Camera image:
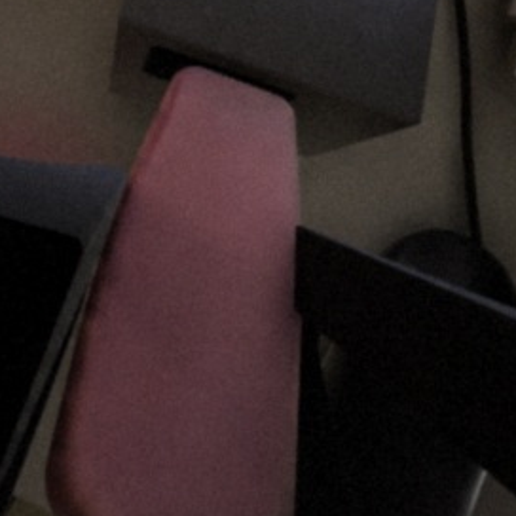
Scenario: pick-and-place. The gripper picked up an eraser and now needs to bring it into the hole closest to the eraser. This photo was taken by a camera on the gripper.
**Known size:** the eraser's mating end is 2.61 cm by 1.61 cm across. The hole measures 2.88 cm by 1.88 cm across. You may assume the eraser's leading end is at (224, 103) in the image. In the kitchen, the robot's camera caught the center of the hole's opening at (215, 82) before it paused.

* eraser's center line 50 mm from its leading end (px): (170, 426)
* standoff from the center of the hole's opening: 4.8 mm
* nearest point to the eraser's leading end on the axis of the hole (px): (209, 105)
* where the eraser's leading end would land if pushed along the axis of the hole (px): (231, 79)
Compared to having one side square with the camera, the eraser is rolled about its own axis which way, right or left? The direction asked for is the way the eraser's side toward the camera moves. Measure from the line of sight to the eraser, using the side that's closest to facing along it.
right
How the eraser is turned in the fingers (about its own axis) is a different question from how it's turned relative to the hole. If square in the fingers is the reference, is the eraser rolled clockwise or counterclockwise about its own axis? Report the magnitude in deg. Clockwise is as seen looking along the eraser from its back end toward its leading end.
clockwise, 1 degree
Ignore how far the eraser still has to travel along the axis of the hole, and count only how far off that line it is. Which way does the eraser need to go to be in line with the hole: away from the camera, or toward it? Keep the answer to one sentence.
It needs to go away from the camera.
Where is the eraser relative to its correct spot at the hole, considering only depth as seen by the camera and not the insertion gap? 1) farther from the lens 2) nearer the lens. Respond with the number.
2
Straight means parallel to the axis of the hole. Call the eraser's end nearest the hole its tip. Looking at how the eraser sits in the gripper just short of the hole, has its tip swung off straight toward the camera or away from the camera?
Its tip has swung 25° away from the camera.
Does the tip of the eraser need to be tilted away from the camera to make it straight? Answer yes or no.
no
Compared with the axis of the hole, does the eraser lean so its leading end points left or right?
left
